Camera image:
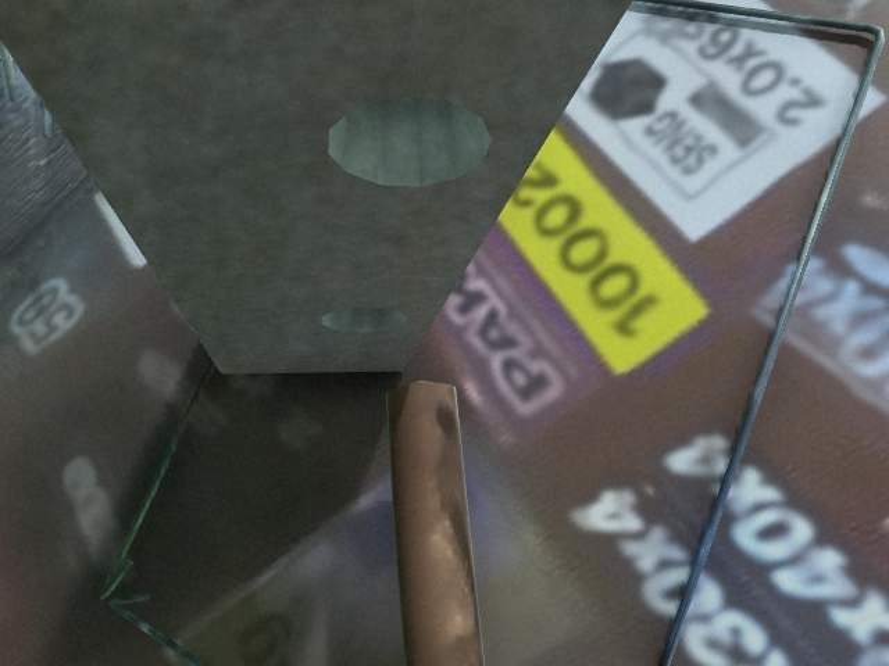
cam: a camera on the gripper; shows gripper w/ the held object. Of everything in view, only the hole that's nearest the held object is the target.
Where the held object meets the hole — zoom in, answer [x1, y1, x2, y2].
[220, 230, 620, 630]
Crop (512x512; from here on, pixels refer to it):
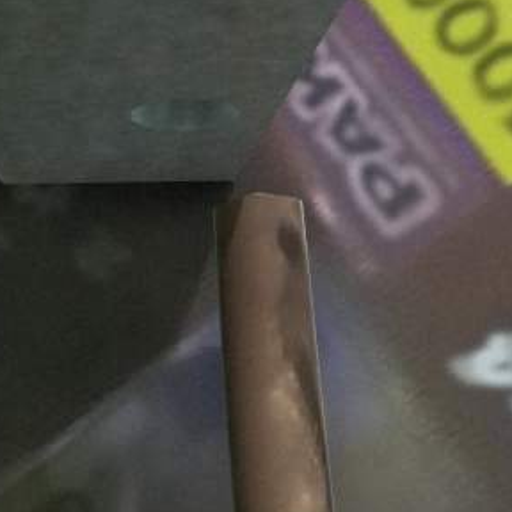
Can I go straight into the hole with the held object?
Not yet. Shift the held object 11 mm left and 13 mm toward the camera. Then slide it straight in.
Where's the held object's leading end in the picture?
[258, 192]
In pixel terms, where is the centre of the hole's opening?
[185, 115]
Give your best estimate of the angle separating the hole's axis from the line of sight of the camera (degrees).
73°
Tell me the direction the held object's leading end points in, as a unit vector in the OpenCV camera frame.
[-0.07, -0.96, 0.27]
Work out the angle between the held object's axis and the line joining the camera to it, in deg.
79°
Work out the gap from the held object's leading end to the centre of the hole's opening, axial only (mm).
9 mm
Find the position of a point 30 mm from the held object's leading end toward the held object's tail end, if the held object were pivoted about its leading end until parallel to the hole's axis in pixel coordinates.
[268, 391]
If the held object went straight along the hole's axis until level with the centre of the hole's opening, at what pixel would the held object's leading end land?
[256, 137]
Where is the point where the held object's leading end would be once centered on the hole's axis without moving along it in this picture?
[187, 176]
